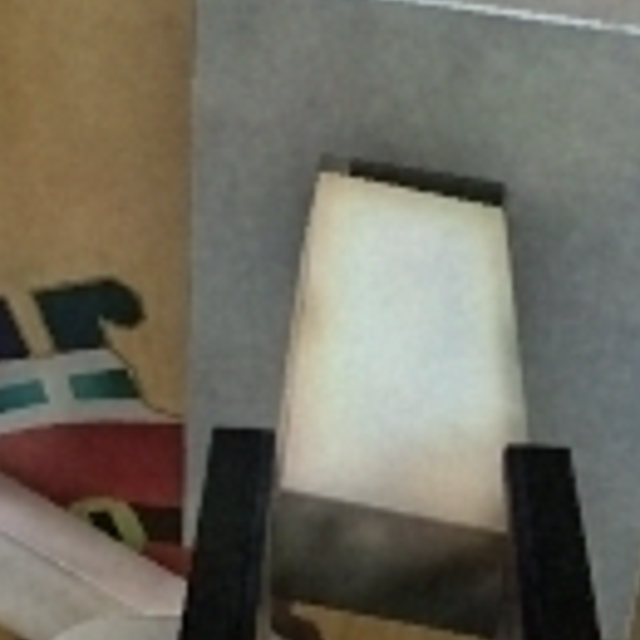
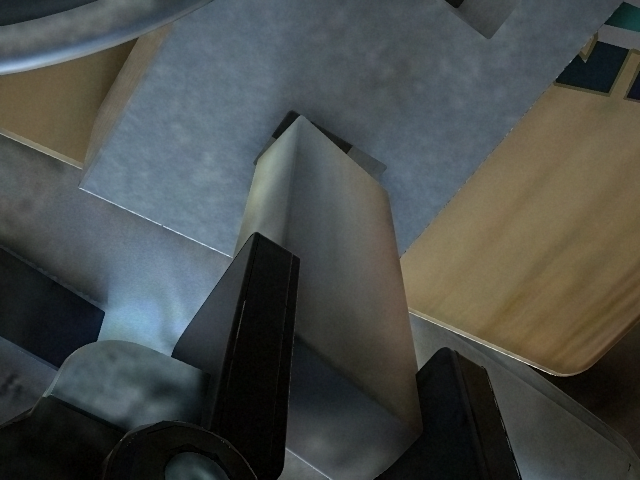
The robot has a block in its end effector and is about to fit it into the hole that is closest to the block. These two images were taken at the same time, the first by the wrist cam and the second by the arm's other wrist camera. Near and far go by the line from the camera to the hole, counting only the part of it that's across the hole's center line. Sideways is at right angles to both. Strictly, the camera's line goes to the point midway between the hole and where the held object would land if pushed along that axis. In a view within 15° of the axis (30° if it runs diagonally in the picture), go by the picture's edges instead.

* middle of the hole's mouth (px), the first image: (406, 216)
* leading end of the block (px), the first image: (401, 233)
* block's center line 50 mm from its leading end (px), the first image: (397, 429)
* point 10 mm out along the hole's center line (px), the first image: (391, 246)
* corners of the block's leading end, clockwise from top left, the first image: (320, 169), (505, 207), (479, 295), (300, 259)
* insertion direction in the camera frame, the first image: [0.27, -0.50, 0.82]
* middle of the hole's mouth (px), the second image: (321, 165)
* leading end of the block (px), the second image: (323, 176)
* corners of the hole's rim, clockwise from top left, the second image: (290, 108), (388, 166), (349, 215), (251, 163)
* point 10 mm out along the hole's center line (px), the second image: (328, 187)
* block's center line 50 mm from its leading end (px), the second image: (319, 301)
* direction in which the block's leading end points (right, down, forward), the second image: [0.02, -0.47, 0.88]
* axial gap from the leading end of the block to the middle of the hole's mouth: 5.5 mm
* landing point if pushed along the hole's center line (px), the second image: (319, 164)
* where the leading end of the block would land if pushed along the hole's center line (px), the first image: (409, 217)
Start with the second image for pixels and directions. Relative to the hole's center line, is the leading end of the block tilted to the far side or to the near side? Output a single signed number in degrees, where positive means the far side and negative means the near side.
9
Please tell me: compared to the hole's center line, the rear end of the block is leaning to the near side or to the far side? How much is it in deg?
near side, 9°
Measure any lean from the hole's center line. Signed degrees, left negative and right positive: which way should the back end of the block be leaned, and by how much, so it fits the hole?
+7°
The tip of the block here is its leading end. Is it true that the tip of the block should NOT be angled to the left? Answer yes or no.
no
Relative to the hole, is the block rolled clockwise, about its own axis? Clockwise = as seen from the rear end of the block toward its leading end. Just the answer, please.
yes
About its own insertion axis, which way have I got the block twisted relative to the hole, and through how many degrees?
Clockwise, through 8 degrees.
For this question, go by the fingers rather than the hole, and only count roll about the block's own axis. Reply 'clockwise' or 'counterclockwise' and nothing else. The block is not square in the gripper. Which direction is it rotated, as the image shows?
clockwise
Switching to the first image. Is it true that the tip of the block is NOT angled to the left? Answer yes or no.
no
